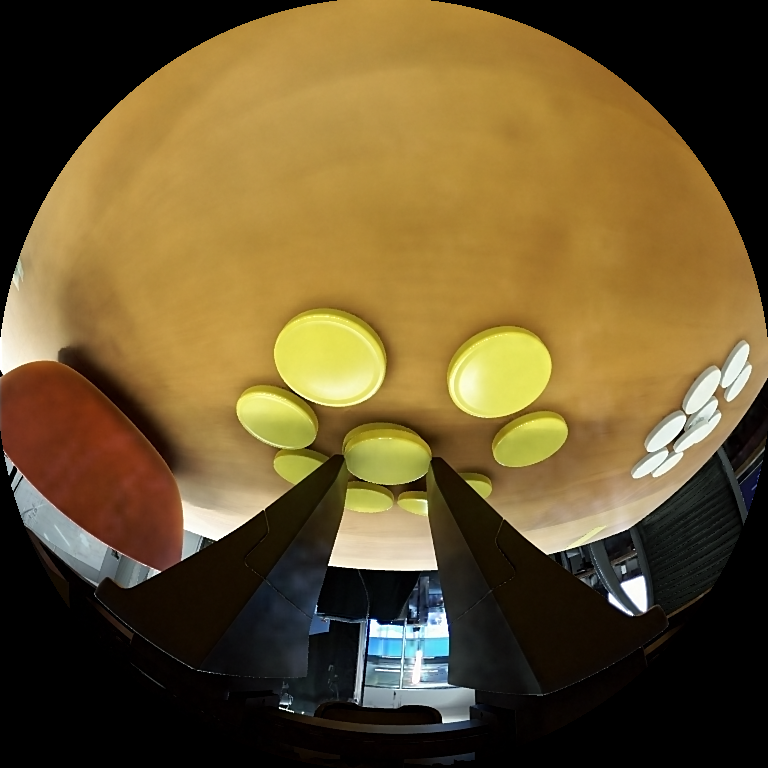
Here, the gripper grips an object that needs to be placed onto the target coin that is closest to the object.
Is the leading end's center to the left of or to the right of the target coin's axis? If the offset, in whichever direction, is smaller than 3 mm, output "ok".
ok

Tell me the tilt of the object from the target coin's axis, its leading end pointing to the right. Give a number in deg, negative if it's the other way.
-1

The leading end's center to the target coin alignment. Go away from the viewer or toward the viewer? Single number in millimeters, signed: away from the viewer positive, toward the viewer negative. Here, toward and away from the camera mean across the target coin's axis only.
2.8

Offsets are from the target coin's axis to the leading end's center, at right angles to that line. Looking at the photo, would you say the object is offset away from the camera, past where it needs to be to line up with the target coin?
No

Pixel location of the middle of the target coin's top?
[383, 457]

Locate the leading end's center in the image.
[387, 455]

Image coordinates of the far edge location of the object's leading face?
[386, 476]

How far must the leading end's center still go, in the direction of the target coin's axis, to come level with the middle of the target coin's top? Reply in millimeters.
1.1 mm

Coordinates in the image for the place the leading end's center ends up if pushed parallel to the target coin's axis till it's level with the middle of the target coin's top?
[388, 452]
